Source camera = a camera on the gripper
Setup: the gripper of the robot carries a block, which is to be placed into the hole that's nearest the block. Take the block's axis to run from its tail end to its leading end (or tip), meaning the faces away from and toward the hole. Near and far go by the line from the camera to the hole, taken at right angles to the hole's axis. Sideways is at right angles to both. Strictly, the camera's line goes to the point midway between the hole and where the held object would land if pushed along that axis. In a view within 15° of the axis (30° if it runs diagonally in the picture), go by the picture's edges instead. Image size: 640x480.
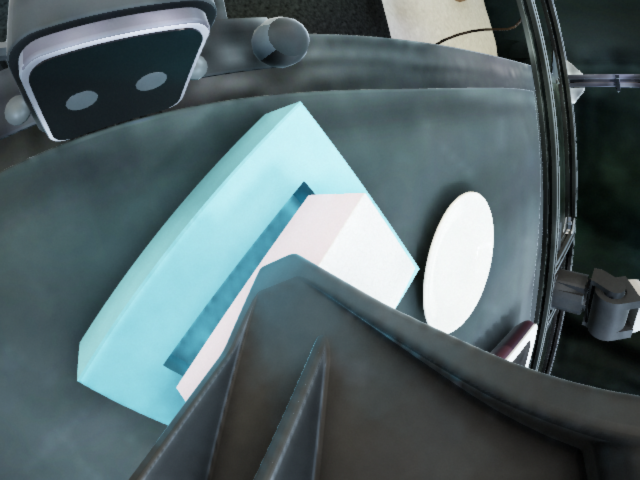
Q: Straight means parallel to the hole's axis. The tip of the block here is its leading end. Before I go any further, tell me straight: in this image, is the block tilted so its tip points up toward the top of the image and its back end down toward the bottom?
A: No

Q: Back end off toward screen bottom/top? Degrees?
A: Toward screen top, 6°

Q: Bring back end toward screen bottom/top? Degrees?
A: Toward screen bottom, 6°

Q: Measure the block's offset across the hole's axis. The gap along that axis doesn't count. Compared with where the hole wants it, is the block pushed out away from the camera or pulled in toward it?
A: Pushed out

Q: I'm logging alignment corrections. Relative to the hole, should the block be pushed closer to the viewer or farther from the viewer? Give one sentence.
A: It should be pushed closer to the viewer.

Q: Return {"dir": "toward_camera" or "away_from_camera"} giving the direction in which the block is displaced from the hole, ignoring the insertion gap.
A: {"dir": "away_from_camera"}

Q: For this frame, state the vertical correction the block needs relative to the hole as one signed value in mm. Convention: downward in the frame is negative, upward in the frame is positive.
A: +2 mm

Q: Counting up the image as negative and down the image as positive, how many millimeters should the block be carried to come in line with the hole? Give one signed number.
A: -2 mm
